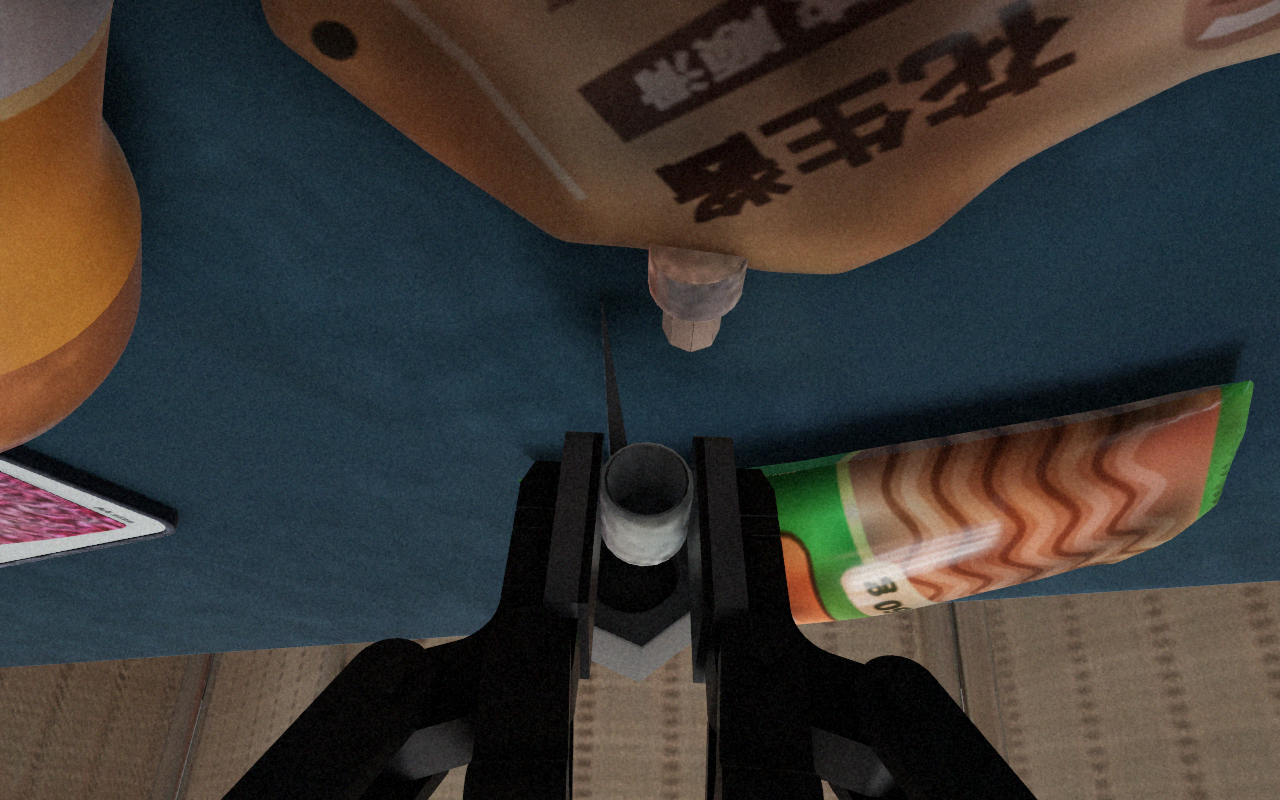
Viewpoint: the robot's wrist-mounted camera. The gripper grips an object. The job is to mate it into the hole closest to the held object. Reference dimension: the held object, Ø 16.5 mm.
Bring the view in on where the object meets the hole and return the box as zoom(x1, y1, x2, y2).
zoom(520, 430, 780, 690)
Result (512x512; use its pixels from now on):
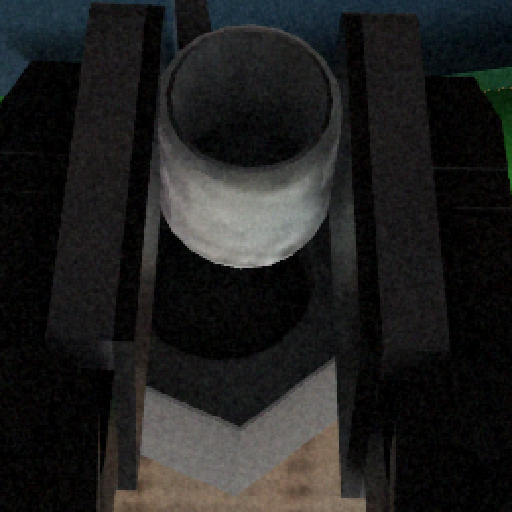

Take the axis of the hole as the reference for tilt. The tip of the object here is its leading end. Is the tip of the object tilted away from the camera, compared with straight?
No

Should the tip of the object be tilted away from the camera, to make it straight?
Yes

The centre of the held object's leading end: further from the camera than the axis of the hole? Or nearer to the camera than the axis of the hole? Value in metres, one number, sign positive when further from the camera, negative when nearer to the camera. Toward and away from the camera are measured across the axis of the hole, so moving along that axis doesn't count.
0.0047
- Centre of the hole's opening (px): [221, 265]
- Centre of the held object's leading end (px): [244, 194]
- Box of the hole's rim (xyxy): [125, 175, 316, 360]
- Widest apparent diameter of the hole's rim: 192 px
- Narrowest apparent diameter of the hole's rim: 183 px
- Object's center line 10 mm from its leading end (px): [246, 146]
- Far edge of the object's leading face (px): [247, 119]
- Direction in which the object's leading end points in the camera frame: [-0.02, 0.56, 0.83]
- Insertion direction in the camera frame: [-0.02, 0.48, 0.88]
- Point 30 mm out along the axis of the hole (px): [224, 152]
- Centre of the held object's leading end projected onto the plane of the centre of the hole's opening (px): [242, 220]
